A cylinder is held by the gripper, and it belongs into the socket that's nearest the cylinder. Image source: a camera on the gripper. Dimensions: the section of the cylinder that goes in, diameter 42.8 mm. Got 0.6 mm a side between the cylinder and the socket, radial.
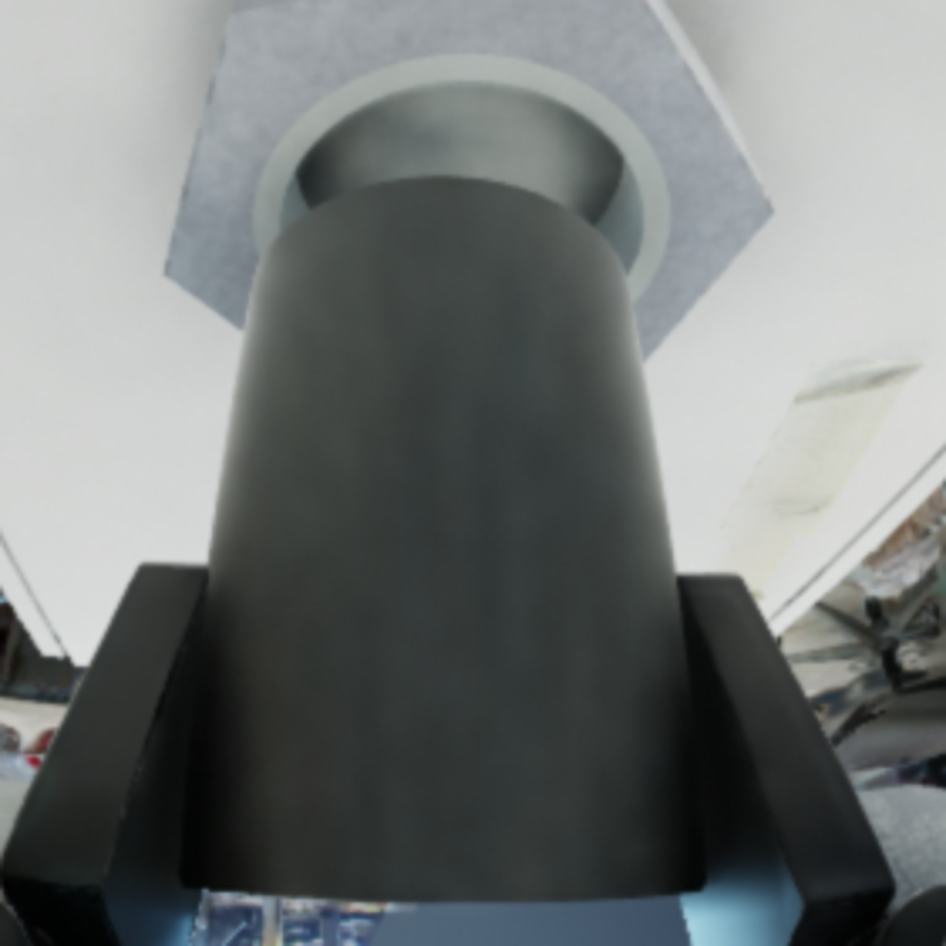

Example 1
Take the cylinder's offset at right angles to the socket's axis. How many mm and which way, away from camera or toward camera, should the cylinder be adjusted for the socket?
1 mm toward the camera.
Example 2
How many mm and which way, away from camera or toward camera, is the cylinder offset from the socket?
1 mm away from the camera.
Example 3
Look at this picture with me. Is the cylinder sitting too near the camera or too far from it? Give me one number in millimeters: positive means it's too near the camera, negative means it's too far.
-1 mm
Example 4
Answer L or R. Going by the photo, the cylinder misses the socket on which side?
L
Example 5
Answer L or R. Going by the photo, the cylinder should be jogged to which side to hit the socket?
R
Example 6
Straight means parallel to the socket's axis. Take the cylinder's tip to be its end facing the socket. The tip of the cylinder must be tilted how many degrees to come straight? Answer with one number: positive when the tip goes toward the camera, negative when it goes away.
-5.4°
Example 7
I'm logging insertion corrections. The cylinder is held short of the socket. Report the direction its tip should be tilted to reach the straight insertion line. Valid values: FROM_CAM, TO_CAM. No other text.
FROM_CAM
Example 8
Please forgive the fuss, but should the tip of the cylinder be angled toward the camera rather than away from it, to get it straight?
No
